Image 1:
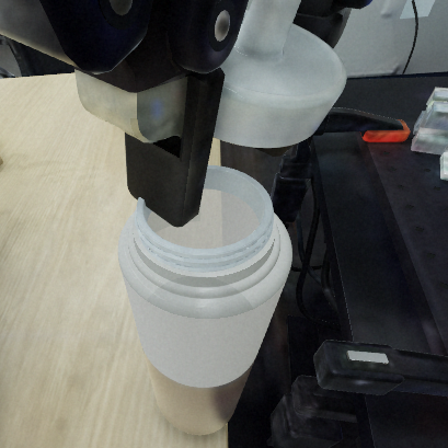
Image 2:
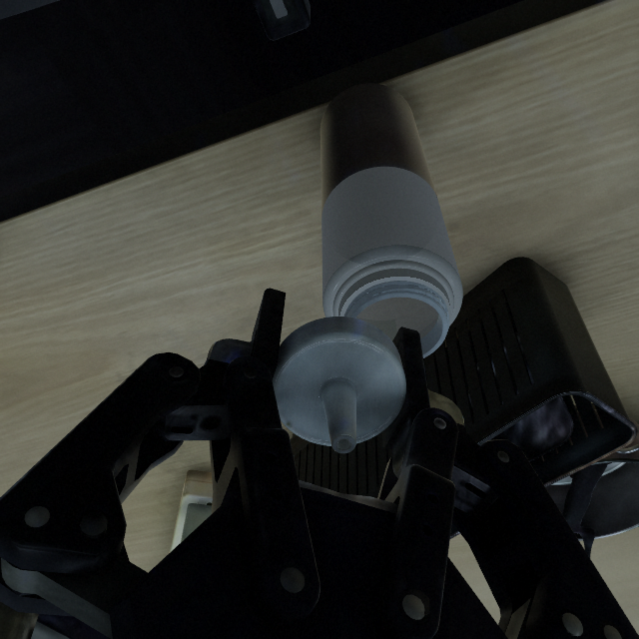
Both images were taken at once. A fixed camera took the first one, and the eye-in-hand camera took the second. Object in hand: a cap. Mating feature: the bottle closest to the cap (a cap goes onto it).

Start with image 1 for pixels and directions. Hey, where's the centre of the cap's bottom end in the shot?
[238, 93]

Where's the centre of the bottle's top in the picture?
[201, 203]

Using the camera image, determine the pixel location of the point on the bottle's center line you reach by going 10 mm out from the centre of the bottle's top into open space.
[202, 170]

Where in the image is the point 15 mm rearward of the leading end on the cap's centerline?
[266, 25]

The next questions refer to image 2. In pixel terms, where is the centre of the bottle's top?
[396, 331]

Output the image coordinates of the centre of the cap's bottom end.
[336, 374]

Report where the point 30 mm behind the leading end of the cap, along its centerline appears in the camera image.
[343, 435]

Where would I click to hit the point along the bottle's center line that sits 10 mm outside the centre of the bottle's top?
[399, 354]

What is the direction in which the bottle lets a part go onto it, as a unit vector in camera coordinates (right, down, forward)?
[-0.01, -0.69, 0.73]

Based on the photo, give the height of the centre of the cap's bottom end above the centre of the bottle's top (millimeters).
19.2 mm

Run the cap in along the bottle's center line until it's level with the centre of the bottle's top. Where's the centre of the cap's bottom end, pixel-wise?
[335, 330]

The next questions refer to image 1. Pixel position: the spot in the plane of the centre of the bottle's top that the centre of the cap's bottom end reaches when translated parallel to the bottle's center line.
[231, 160]

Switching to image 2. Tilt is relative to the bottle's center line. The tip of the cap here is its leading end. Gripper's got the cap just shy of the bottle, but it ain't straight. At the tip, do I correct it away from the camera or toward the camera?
Toward

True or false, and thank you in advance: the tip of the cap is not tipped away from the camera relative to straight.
False

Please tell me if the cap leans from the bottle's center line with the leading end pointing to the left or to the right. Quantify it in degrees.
left, 3°

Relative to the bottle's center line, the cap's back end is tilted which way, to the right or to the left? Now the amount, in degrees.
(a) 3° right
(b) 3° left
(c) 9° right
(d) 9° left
a

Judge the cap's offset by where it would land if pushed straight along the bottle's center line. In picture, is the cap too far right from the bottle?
No

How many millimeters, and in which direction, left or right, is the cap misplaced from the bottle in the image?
20.1 mm, left

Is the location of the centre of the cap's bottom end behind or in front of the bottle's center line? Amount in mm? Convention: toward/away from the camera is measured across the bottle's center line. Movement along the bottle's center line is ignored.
in front, 3.2 mm

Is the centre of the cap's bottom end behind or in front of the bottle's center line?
in front

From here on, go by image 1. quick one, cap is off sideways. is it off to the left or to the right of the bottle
to the right

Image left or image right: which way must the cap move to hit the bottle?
Image left

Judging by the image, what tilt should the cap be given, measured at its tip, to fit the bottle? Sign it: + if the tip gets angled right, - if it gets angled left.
15°

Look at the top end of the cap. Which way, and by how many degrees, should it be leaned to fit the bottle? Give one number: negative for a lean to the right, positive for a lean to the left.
+15°
